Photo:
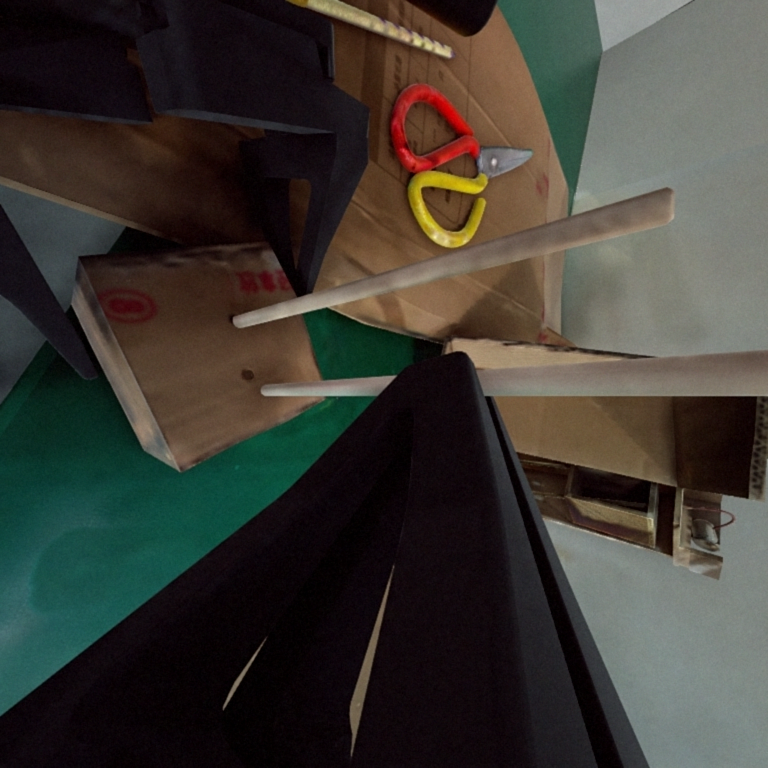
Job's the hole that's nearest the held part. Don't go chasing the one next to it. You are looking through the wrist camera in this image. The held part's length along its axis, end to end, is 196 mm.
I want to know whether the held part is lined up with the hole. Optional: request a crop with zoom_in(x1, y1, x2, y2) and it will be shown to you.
zoom_in(220, 340, 320, 440)
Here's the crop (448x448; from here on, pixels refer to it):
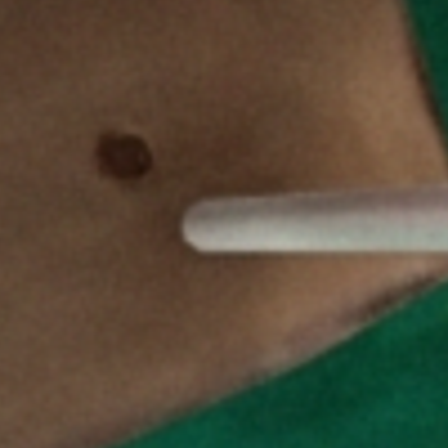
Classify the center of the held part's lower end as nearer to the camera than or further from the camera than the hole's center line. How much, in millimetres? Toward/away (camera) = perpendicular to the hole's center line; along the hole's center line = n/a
6.3 mm further
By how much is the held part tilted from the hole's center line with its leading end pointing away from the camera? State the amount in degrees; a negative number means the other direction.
5
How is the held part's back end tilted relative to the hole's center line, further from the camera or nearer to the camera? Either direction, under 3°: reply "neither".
nearer
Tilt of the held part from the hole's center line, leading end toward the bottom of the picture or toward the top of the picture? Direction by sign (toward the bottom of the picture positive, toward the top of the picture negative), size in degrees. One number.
2
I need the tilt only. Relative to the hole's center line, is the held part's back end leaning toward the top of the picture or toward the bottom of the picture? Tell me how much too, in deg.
2° up
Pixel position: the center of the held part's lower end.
(204, 225)
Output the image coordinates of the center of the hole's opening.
(128, 157)
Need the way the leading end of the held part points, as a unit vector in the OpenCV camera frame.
[-0.64, 0.03, 0.76]
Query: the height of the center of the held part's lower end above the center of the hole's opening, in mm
3.1
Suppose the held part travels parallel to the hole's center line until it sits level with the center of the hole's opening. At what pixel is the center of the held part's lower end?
(190, 224)
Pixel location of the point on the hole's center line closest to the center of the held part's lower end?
(141, 157)
